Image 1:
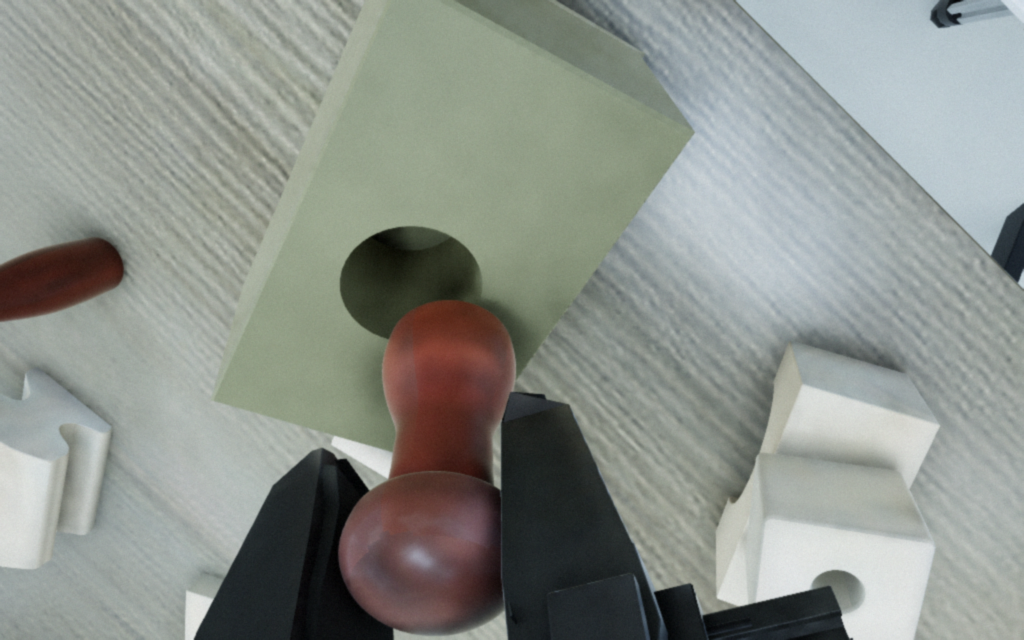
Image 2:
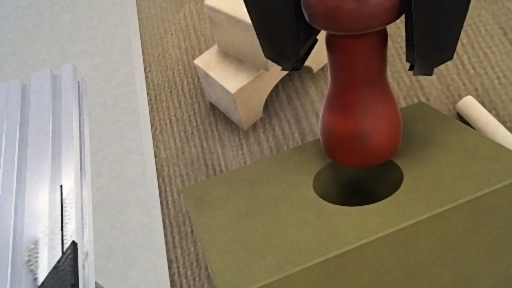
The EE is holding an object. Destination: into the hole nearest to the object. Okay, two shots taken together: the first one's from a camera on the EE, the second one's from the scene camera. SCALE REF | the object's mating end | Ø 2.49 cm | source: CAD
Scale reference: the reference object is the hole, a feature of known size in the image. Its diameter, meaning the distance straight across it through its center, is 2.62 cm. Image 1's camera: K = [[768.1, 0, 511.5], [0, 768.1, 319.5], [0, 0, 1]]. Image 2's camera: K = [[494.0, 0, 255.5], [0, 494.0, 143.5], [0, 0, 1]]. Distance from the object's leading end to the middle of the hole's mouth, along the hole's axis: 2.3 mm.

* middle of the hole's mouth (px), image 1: [411, 287]
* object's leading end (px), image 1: [451, 347]
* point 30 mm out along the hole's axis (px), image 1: [413, 398]
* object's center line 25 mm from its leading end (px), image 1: [444, 441]
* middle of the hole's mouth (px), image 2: [357, 178]
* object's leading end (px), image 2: [360, 145]
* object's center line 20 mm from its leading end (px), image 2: [358, 89]
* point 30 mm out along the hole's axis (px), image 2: [343, 85]
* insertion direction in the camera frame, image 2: [0.22, 0.85, 0.48]
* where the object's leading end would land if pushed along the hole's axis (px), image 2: [361, 151]
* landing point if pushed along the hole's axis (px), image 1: [450, 339]

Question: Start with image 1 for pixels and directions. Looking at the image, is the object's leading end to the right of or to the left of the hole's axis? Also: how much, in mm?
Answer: 6.8 mm right

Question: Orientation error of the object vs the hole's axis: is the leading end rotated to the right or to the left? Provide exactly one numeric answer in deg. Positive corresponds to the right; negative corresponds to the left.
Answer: 5

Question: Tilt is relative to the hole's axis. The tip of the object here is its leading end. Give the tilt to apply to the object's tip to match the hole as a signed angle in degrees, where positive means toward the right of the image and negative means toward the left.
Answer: -5°

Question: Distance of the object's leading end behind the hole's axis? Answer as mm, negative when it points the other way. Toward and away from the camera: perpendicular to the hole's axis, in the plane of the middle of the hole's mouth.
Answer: 13.0

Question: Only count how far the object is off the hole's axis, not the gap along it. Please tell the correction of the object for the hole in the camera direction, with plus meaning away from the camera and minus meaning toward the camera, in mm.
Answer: -13.0 mm

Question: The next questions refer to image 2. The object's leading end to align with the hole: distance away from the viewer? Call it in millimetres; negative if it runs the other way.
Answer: -14.5

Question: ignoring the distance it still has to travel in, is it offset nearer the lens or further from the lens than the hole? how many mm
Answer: further from the lens, 14.5 mm
